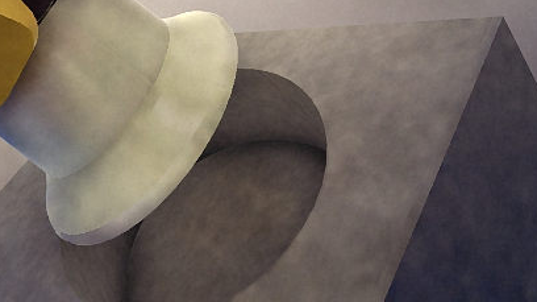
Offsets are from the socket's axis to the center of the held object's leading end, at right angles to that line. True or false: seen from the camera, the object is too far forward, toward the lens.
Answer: False

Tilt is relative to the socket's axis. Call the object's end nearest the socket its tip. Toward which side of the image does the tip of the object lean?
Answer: Right

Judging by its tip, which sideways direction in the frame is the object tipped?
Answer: Right

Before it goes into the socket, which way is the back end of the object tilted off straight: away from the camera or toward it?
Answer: The back end is tilted 4.3° away from the camera.

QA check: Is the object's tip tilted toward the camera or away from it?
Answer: The tip is tilted 4.3° toward the camera.
